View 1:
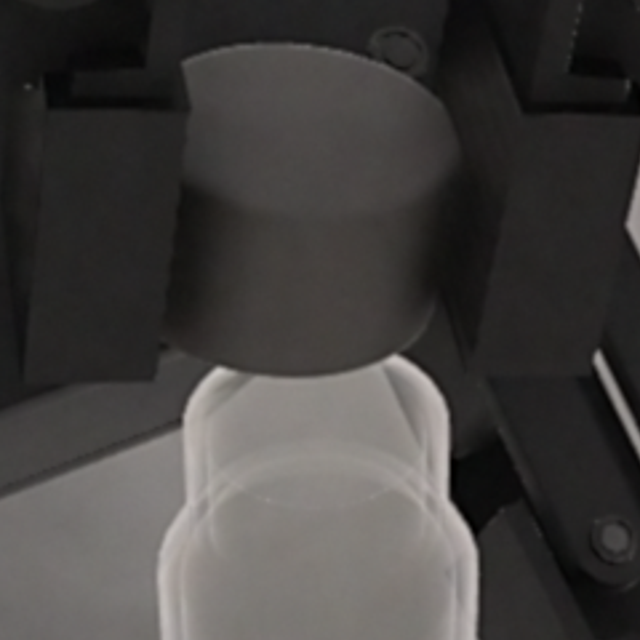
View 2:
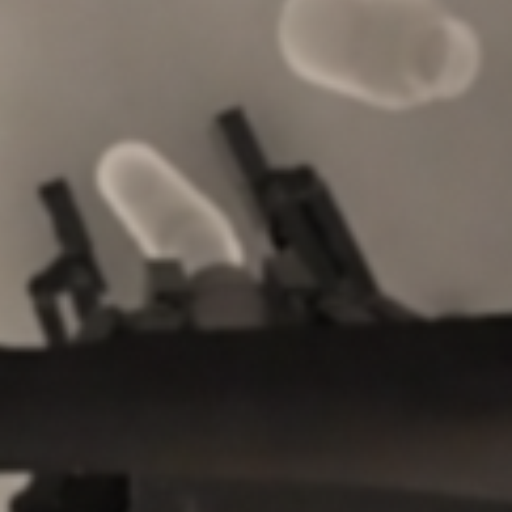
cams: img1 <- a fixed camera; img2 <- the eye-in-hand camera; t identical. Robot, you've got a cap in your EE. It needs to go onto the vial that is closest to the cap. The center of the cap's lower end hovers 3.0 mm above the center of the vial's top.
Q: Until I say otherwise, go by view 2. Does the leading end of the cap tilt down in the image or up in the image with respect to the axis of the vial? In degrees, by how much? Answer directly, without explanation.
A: 3° up

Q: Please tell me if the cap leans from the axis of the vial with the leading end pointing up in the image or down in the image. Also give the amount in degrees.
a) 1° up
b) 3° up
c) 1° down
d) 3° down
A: b

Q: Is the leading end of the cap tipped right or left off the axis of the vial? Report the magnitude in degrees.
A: 8° right

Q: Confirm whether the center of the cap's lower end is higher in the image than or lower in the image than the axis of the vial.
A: Lower

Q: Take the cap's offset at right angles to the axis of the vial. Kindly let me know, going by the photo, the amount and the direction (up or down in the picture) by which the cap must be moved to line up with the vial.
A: Up, 8.2 mm
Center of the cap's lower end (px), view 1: (276, 285)
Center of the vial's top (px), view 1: (317, 405)
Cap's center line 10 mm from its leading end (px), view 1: (294, 152)
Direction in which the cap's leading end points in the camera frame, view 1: [-0.15, 0.85, 0.51]
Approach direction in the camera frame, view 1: [-0.03, 0.81, 0.59]
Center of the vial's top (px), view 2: (210, 264)
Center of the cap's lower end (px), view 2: (217, 301)
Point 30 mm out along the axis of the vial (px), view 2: (256, 314)
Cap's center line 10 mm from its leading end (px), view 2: (225, 321)
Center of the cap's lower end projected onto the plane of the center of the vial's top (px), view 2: (213, 296)
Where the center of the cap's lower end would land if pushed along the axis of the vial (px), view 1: (277, 321)

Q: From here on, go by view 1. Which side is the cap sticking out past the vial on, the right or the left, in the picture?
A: left
